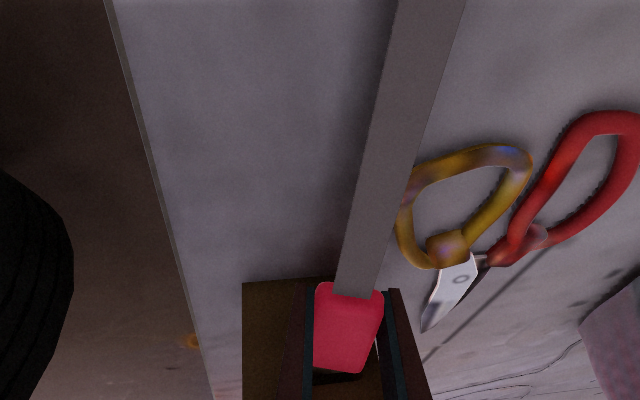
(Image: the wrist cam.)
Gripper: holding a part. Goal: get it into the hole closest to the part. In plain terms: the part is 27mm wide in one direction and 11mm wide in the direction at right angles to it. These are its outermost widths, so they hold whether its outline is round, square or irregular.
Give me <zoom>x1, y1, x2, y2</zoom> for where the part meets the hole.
<zoom>240, 230, 410, 400</zoom>
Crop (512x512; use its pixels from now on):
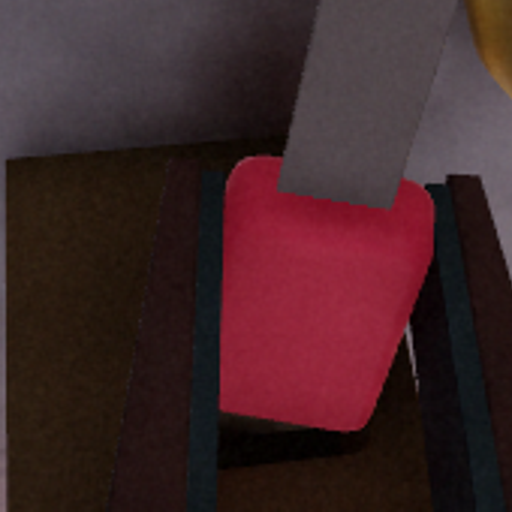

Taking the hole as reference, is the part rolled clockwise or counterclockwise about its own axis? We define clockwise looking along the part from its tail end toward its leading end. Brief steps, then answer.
Across its leading end, its midline runs from (208, 380) to (358, 406)
Matched to the hole, that would run from (207, 400) to (357, 386)
So it's rolled about 15° clockwise
=> Clockwise

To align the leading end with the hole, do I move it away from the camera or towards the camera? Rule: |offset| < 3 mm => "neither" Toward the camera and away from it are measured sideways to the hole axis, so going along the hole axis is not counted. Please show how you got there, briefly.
Leading end at (283, 393), hole at (277, 420)
Gap along the axis ≈ 1.4 mm
Pushed straight in, it lands at (282, 395)
Its miss has a component of 24.8 px away from the camera
Scale that way ≈ 6.5 px/mm
Offset = 24.8 / 6.5 = 3.8 mm
=> Towards

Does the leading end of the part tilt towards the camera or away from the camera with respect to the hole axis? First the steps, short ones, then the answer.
Leading end at (283, 393)
50 mm back along its center line: (325, 229)
If it were straight, that would be at (315, 270)
The difference has a component of 43.4 px away from the camera
At about 7.41 px/mm, that's 43.4 / 7.41 = 5.9 mm
Its tail end leans asin(5.9 / 50) = 7° that way, so its leading end points towards the camera
=> Towards
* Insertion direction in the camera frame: [-0.05, 0.62, 0.78]
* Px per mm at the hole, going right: 6.4
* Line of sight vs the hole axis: 16 deg
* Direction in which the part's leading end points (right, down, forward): [-0.08, 0.70, 0.71]
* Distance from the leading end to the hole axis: 3.8 mm
